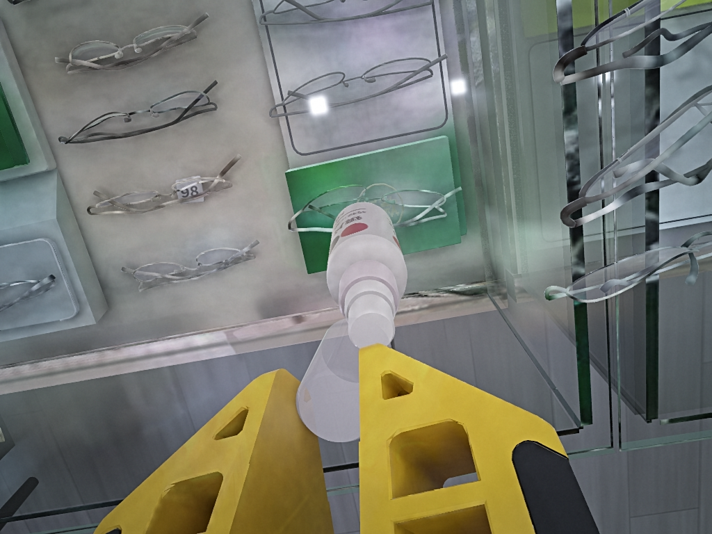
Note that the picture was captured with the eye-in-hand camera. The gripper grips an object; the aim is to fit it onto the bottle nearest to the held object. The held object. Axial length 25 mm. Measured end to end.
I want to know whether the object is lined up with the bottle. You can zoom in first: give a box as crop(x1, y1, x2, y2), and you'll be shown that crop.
crop(220, 230, 470, 480)
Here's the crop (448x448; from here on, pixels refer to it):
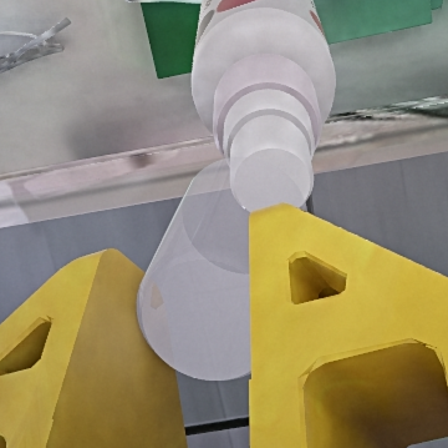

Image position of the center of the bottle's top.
(271, 183)

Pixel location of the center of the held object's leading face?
(244, 216)

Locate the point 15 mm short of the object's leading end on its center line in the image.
(224, 273)

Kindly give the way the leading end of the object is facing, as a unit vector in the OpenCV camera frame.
[0.15, -0.27, 0.95]

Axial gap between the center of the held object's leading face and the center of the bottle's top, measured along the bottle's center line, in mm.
19.2 mm

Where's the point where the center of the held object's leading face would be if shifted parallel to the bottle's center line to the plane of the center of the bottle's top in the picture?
(245, 155)

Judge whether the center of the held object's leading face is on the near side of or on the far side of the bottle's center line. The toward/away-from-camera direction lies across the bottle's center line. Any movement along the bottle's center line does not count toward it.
near side

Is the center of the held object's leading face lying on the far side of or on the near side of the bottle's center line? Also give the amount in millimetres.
4.6 mm to the near side

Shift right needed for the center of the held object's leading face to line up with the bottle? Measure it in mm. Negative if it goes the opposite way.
3.8

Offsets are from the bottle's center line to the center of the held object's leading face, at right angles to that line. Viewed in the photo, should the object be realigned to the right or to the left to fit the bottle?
Right

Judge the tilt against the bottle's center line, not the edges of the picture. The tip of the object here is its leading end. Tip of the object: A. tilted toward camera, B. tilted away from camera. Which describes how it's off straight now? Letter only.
B

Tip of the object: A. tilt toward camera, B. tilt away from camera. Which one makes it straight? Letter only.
A

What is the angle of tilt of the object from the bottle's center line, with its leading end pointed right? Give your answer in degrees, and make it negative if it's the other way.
8

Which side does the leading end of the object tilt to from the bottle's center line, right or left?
right
